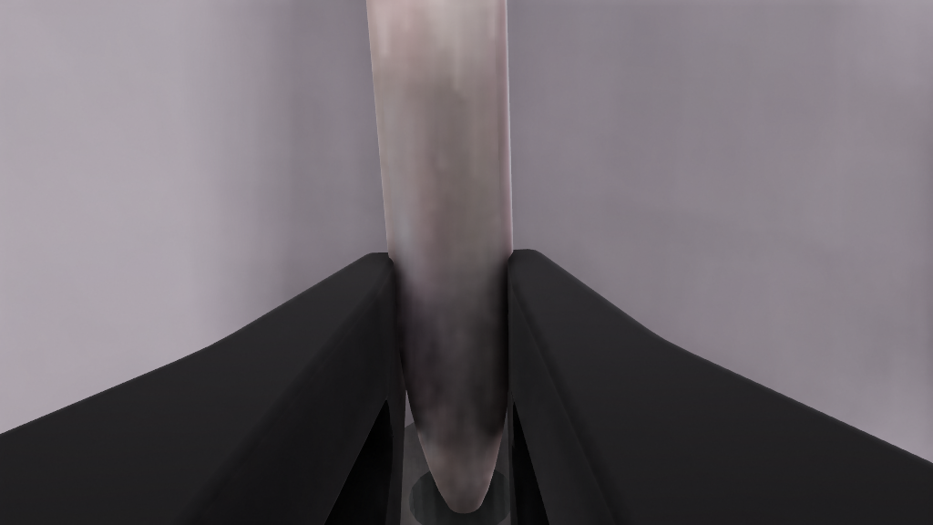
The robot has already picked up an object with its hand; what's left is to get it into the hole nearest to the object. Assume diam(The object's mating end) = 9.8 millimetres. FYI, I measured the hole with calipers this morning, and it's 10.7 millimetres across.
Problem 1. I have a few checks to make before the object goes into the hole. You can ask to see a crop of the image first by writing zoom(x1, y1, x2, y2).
zoom(270, 105, 690, 525)
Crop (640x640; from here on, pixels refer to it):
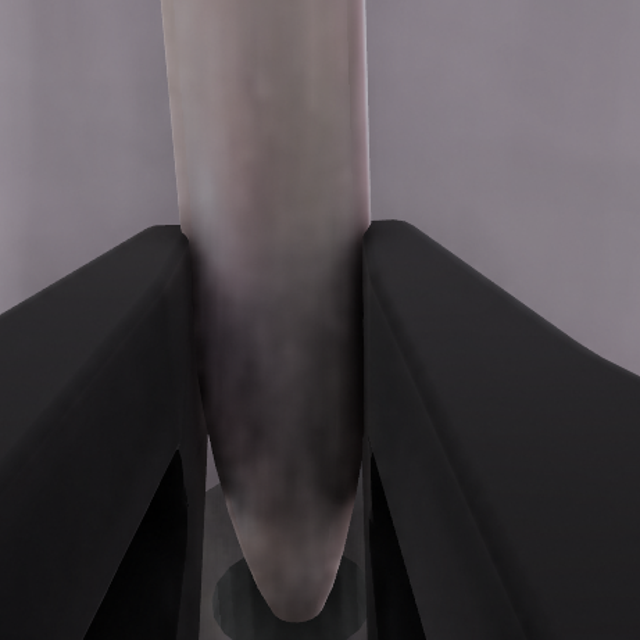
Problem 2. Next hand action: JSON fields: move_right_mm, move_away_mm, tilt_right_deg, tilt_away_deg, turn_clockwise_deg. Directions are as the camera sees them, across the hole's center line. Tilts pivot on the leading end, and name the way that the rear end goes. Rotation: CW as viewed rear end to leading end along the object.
{"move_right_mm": -0.3, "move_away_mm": 1.7, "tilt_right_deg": 0, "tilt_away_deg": -4, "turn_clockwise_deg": 0}
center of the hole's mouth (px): (292, 597)
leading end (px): (297, 605)
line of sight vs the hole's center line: 47.4 degrees
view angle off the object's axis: 51.1 degrees
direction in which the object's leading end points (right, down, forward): [0.04, 0.91, 0.41]
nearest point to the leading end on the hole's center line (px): (291, 587)
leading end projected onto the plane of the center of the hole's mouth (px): (297, 615)
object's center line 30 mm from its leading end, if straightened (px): (272, 198)
